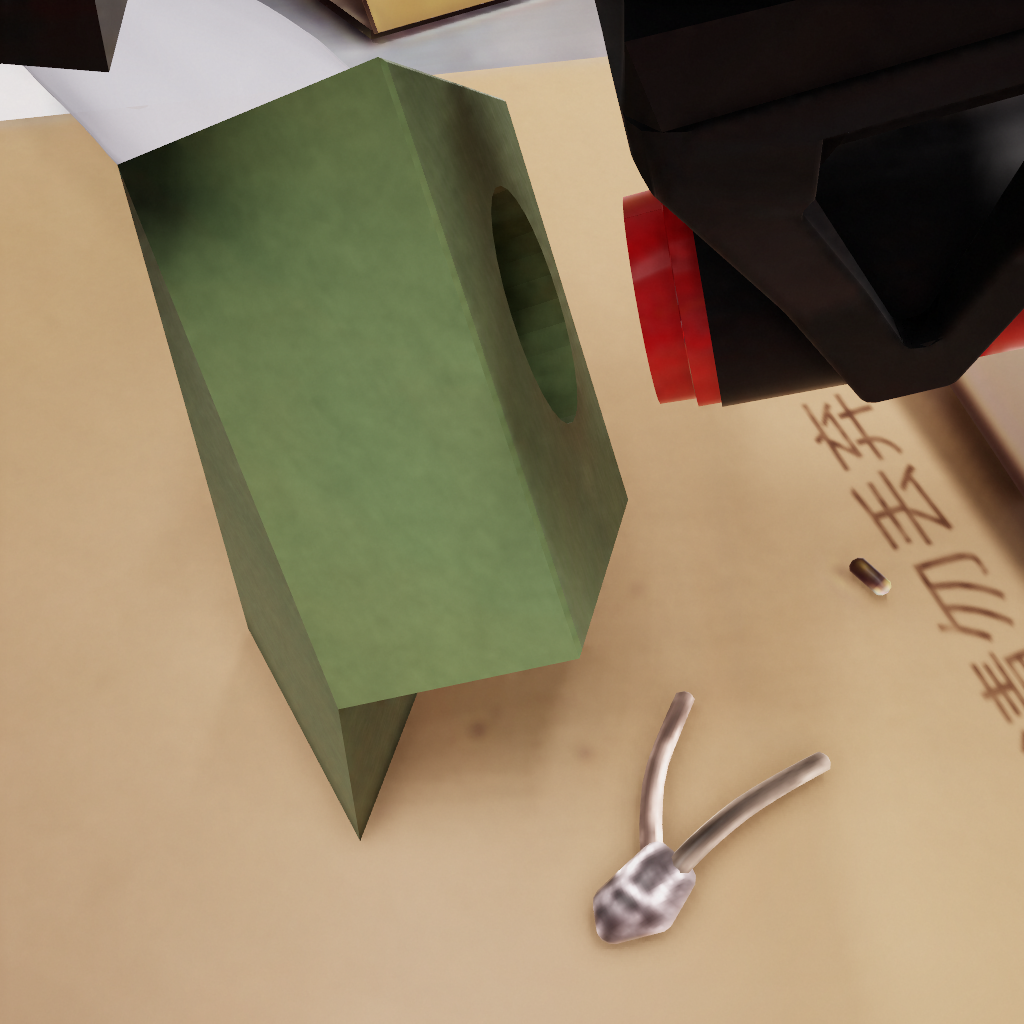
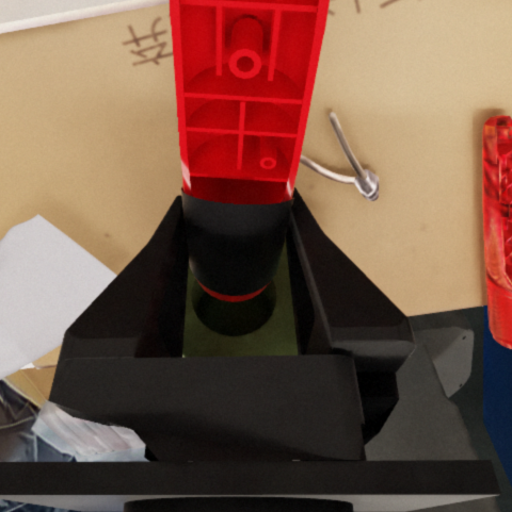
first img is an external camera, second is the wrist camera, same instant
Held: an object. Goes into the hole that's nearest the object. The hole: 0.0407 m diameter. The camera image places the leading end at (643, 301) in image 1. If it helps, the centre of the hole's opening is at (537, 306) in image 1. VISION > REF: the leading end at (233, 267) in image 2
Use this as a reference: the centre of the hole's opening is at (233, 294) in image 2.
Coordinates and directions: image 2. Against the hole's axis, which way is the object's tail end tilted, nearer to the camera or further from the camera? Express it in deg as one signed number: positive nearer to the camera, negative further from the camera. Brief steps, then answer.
Leading end at (233, 267)
50 mm back along its center line: (237, 193)
If it were straight, that would be at (233, 205)
The difference has a component of 11.8 px further from the camera
At about 2.33 px/mm, that's 11.8 / 2.33 = 5.1 mm
Its tail end leans asin(5.1 / 50) = 6° that way, so its leading end points nearer to the camera
Final answer: -6
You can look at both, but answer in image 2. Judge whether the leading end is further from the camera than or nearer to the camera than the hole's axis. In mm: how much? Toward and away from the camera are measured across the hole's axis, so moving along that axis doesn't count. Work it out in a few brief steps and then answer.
Image 2: leading end at (233, 267), hole at (233, 294)
Image 1: leading end at (643, 301), hole at (537, 306)
Let g be the gap along the axis, d the offset away from image 2's camera, and s the offset to the right in image 2
s ≈ -0.2 mm
In image 2 it looks 12.1 mm out along the axis: 0.37 g + 0.93 d = 12.1
In image 1 it looks 17.1 mm out along the axis: 0.98 g + 0.14 d - 0.15 s = 17.1
Solving: g = 16.5 mm, d = 6.4 mm
Final answer: Further, 6.4 mm
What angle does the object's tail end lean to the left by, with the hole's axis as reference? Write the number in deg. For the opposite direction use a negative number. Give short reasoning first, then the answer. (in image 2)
Leading end at (233, 267)
50 mm back along its center line: (237, 193)
If it were straight, that would be at (233, 205)
The difference has a component of 4.8 px to the right
At about 2.83 px/mm, that's 4.8 / 2.83 = 1.7 mm
Its tail end leans asin(1.7 / 50) = 2° that way, so its leading end points to the left
Final answer: -2
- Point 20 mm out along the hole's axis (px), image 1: (653, 269)
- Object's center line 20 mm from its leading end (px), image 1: (763, 276)
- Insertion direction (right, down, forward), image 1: [-0.93, 0.24, 0.28]
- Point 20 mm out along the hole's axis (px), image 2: (233, 276)
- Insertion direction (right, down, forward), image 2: [0.00, 0.51, 0.86]
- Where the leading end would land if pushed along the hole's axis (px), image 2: (233, 281)
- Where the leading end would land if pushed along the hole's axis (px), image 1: (550, 330)
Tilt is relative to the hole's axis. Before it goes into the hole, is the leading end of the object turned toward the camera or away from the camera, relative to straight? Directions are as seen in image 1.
toward
